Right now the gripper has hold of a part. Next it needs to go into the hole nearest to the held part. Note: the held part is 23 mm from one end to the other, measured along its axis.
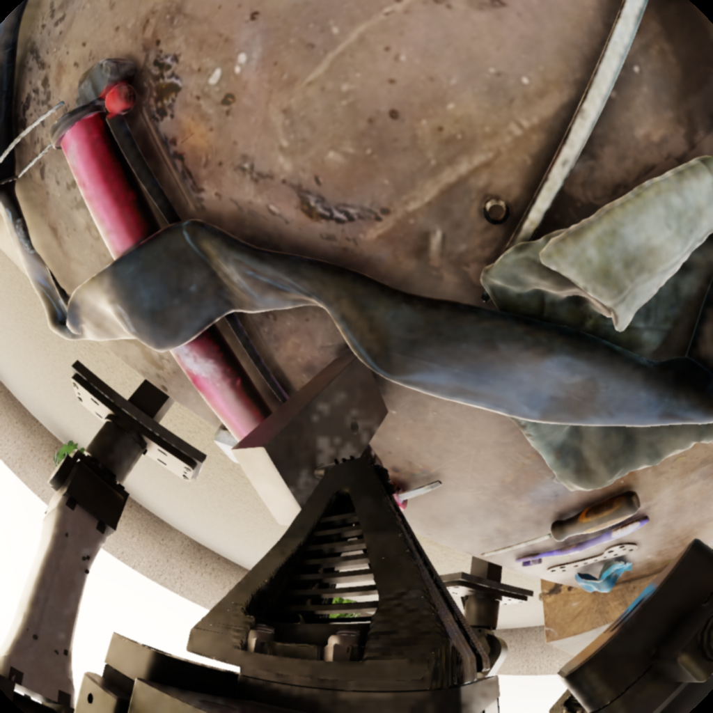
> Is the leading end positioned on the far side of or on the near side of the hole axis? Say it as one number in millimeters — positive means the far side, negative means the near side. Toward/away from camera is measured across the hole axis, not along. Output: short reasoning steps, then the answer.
Leading end at x=316, y=472, hole at x=320, y=472
Gap along the axis ≈ 0.8 mm
Pushed straight in, it lands at x=315, y=472
Its miss has a component of 5.7 px to the near side
Scale that way ≈ 1.63 px/mm
Offset = 5.7 / 1.63 = 3.5 mm
=> -3.5
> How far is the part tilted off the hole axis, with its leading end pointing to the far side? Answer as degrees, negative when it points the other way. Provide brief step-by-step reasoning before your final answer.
Leading end at x=316, y=472
10 mm back along its center line: x=337, y=470
If it were straight, that would be at x=337, y=471
The difference has a component of 0.0 px to the far side
At about 1.61 px/mm, that's 0.0 / 1.61 = 0.0 mm
Its tail end leans asin(0.0 / 10) = 0° that way
=> 0
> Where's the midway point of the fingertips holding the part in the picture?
x=355, y=466
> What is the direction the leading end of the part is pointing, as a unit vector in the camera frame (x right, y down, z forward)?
[-0.83, 0.26, 0.49]
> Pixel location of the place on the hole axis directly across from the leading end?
x=322, y=472
